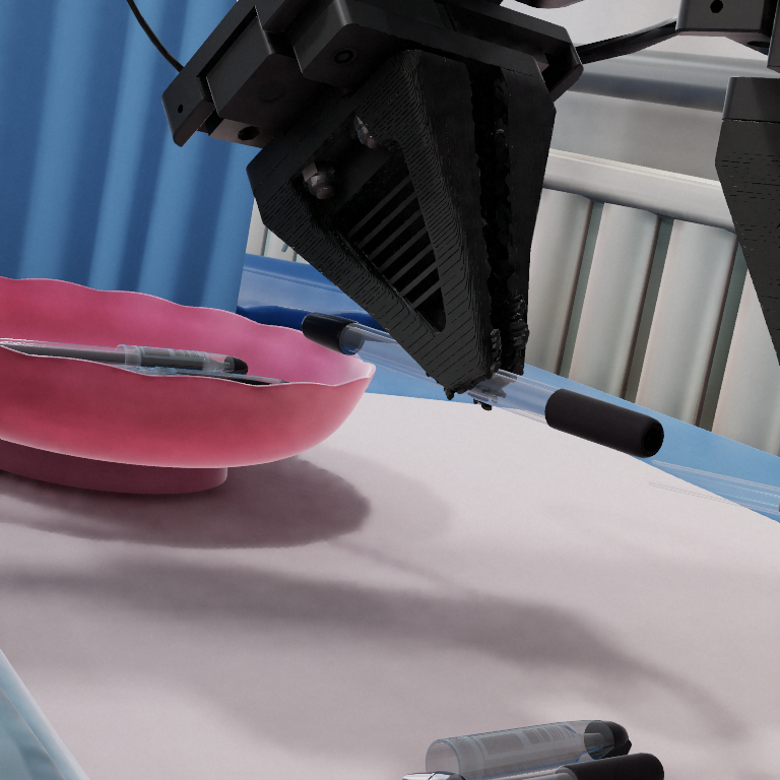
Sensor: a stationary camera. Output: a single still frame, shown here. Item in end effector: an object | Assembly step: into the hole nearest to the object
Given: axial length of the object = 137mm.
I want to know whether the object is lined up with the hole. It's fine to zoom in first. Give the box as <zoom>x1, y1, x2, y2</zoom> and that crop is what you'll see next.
<zoom>580, 390, 780, 590</zoom>
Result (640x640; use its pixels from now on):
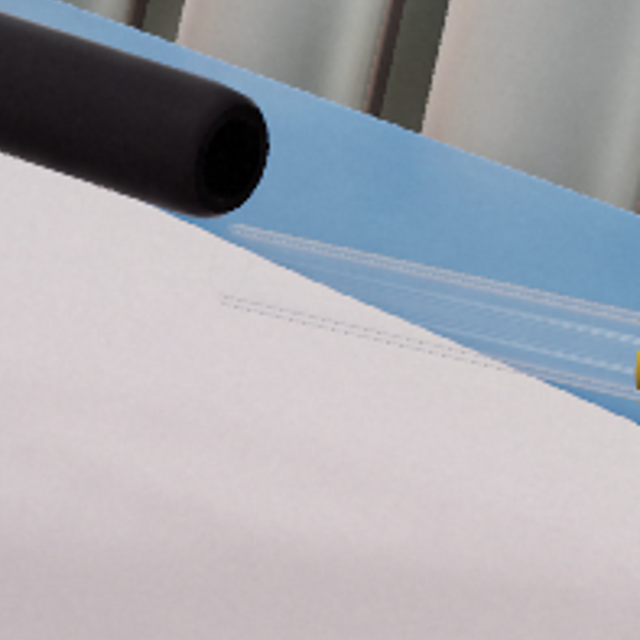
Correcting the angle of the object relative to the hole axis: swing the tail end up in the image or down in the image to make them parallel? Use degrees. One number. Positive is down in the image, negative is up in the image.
9
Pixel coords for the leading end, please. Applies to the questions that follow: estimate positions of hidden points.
[230, 264]
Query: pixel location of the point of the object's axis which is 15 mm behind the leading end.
[427, 308]
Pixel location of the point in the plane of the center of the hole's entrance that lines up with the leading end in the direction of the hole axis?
[202, 252]
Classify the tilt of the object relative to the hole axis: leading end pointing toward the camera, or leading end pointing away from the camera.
Toward
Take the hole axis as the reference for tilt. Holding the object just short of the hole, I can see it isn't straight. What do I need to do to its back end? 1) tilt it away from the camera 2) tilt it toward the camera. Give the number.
2
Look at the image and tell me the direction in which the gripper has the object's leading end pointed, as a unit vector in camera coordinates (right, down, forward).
[-0.76, -0.16, 0.63]
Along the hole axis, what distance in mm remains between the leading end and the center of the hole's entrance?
2.5 mm
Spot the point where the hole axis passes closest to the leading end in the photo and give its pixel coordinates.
[258, 169]
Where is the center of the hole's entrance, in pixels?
[230, 158]
